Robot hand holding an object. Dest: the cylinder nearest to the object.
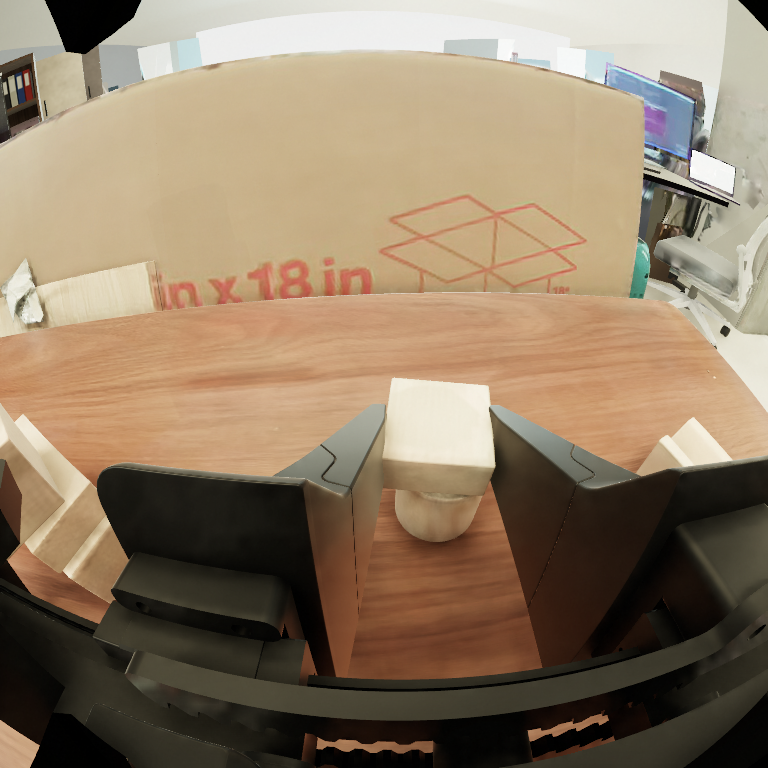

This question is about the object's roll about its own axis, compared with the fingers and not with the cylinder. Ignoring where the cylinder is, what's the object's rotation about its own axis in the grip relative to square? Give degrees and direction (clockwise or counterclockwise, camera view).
6° clockwise
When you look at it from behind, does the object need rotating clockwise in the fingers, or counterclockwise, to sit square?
counterclockwise
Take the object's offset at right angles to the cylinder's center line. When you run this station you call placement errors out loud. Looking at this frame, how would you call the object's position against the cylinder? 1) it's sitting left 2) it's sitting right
1
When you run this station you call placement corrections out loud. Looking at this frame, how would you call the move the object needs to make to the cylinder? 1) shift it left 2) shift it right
2
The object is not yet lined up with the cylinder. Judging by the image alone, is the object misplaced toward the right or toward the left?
Toward the left
